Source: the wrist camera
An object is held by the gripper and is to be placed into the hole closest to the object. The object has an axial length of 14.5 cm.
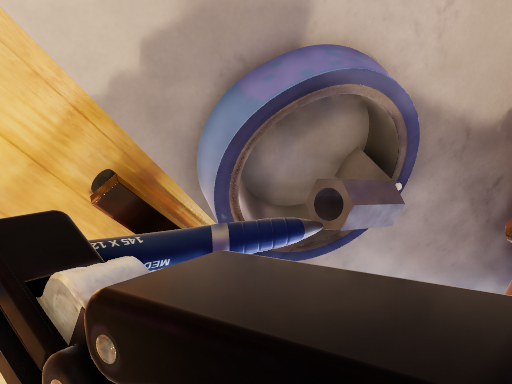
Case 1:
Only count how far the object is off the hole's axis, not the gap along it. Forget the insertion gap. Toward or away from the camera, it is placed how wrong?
Too far away from the camera

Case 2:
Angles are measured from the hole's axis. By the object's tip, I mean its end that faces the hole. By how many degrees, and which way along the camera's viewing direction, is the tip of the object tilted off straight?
4° toward the camera

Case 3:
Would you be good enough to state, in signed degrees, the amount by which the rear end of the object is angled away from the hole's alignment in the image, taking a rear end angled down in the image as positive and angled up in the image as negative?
+3°

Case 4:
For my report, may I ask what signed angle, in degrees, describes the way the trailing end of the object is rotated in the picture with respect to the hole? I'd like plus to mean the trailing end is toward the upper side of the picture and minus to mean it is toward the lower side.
-3°

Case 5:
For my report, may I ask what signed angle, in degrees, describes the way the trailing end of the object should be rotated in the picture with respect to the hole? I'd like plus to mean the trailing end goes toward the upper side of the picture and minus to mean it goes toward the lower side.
+3°

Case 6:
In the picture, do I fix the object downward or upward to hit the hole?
Fix it upward in the picture.

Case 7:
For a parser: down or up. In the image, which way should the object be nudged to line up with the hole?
up

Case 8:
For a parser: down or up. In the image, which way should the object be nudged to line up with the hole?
up
